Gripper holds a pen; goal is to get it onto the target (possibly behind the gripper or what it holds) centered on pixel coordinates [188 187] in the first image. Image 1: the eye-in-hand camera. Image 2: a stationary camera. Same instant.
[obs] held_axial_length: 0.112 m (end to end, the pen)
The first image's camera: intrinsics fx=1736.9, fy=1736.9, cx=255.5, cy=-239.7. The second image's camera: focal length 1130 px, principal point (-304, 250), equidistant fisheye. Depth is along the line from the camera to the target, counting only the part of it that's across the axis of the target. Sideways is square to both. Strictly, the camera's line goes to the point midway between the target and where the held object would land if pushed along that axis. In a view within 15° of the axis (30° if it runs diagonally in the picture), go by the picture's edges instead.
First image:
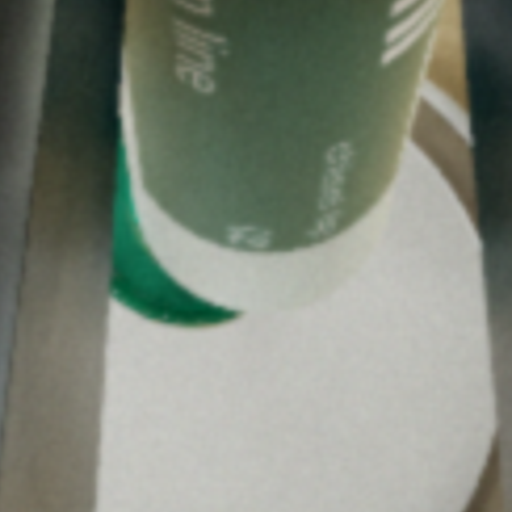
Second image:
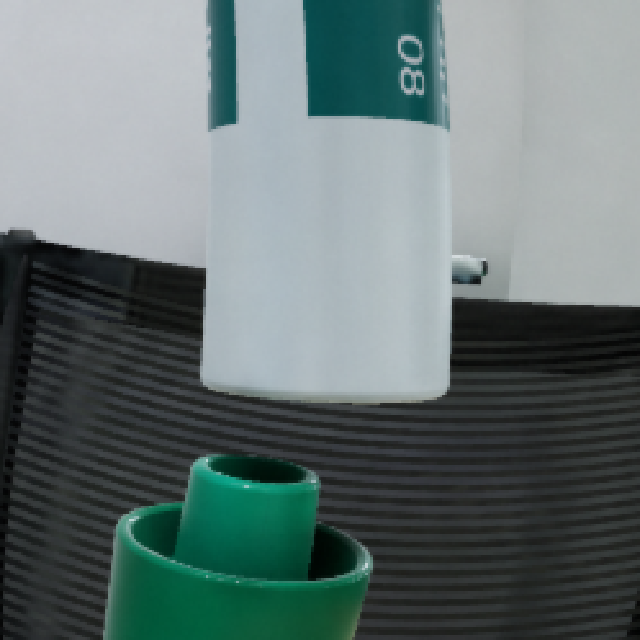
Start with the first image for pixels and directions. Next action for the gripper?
Tilt the pen's top 6° down in the image, pivoting on its lower end. Move the pen 5.3 mm left and 0.5 mm up in the image. Then slide it straight on.
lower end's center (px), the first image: (261, 183)
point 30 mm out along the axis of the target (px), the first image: (177, 108)
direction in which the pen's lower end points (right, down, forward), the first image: [-0.01, 0.48, 0.88]
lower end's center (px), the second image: (324, 391)
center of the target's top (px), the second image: (257, 468)
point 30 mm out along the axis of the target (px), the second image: (298, 25)
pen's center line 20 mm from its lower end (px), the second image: (328, 105)
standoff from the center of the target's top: 5.3 mm
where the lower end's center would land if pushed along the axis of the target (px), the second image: (313, 465)
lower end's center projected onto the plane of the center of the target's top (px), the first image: (260, 194)
